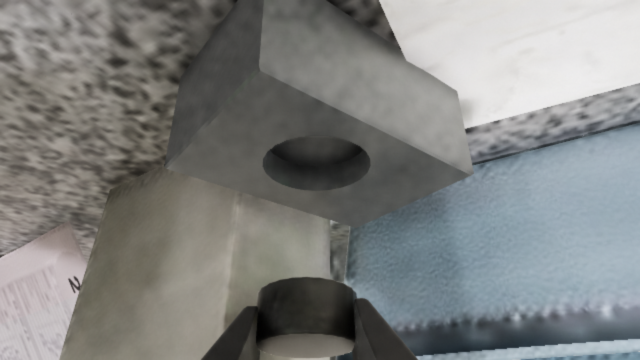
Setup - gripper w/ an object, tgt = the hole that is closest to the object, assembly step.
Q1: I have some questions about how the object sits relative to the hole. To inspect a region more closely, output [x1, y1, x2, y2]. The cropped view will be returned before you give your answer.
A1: [140, 0, 500, 360]
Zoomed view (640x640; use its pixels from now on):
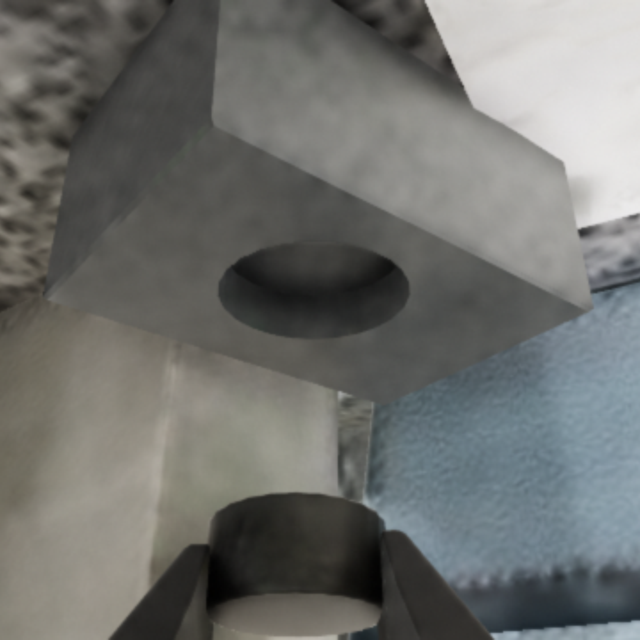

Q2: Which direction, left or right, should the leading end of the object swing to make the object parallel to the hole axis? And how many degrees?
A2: 0°

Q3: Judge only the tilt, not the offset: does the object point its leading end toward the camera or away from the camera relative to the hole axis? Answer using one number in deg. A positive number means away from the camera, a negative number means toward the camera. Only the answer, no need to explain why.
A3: 5

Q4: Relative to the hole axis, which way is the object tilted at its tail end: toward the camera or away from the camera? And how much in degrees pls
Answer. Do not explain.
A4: Toward, 5°

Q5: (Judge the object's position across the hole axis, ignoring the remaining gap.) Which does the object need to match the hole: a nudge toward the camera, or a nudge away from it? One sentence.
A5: It needs a nudge toward the camera.

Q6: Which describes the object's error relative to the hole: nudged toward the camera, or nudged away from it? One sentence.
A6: It's nudged away from the camera.

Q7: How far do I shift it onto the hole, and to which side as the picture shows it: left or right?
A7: 2 mm to the right

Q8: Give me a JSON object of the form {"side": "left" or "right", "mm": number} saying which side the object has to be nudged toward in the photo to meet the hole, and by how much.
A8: {"side": "right", "mm": 2}
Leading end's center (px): (297, 523)
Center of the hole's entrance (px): (314, 295)
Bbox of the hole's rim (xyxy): [218, 241, 409, 339]
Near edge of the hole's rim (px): (315, 240)
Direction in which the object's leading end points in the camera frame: [0.00, -0.83, 0.56]

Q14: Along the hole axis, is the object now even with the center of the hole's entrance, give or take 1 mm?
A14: No
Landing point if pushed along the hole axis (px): (297, 347)
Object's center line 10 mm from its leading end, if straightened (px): (296, 595)
